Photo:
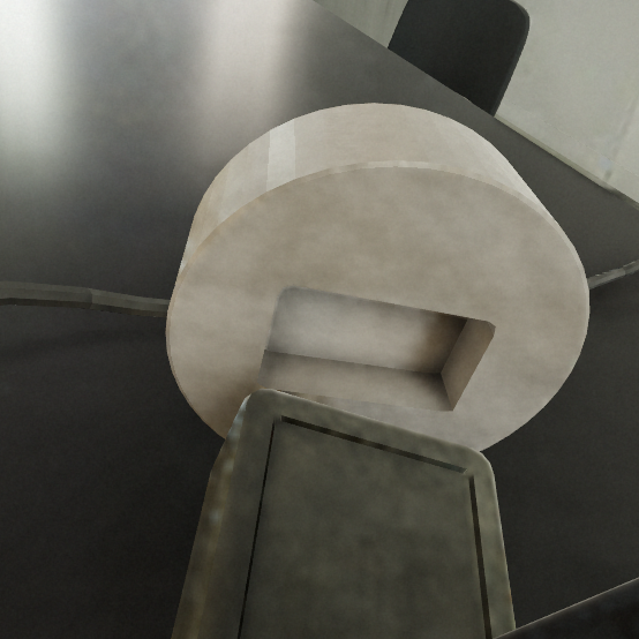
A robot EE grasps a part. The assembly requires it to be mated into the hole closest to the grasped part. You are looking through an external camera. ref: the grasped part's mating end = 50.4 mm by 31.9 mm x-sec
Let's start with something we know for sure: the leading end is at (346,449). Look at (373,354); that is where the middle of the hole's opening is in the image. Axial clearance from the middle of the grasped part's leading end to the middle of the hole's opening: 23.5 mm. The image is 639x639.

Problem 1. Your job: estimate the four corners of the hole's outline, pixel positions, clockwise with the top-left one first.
(280,283), (502,319), (450,414), (255,386)
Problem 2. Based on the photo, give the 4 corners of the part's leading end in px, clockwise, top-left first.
(256,379), (490,445), (419,505), (221,453)
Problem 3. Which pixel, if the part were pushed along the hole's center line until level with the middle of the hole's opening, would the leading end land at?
(338,368)
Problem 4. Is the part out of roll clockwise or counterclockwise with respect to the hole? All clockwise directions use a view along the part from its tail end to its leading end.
clockwise
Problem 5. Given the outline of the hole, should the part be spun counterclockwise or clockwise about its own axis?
counterclockwise
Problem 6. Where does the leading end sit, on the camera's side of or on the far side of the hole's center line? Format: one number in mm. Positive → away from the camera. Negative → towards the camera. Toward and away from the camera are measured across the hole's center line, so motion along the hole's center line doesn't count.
3
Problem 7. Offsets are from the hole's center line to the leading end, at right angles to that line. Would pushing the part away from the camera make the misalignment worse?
Yes
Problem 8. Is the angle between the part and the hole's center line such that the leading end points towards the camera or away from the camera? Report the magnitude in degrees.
towards, 8 deg
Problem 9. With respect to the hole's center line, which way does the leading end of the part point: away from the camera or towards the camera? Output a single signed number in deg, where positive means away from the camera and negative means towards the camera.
-8
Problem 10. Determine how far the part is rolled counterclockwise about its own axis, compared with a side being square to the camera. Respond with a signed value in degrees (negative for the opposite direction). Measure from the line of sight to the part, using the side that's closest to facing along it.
-20
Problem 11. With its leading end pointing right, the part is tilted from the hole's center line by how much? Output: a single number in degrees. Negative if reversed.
8
